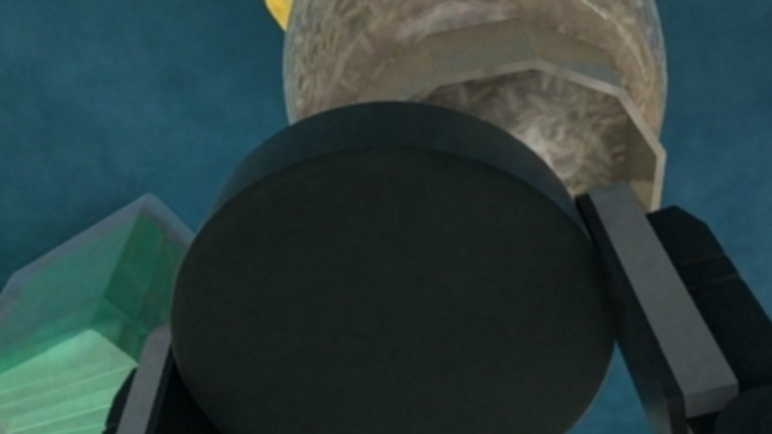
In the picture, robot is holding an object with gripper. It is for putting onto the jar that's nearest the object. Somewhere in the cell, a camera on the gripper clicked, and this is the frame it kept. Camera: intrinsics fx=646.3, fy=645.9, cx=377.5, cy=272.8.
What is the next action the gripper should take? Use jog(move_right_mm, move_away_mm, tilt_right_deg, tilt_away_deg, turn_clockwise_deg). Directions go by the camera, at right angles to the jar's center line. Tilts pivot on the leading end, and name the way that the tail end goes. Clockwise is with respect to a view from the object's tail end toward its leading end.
jog(19.3, -1.9, 1, 9, 0)
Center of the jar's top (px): (498, 216)
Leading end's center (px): (392, 282)
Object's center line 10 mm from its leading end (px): (391, 318)
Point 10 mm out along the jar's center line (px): (507, 254)
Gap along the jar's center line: 10.9 mm
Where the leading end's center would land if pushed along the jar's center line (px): (390, 240)
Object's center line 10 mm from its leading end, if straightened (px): (393, 325)
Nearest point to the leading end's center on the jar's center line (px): (508, 257)
